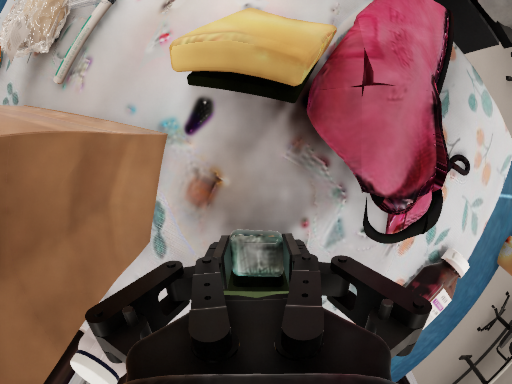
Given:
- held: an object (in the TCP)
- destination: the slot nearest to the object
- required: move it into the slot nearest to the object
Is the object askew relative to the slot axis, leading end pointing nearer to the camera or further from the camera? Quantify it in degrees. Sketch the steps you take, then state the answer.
If it were straight, the object would be seen about 55° from end-on
It's seen about 60° from end-on
Its back end leans 60 - 55 = 5° further from the camera, so its leading end points nearer to the camera
So: 5° nearer

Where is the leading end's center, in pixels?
(257,273)

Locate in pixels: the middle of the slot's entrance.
(258,279)

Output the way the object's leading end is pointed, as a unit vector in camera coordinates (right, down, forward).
[-0.02, 0.99, 0.15]

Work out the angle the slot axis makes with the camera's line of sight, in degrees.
53

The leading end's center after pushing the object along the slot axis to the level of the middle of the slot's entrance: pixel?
(257,279)
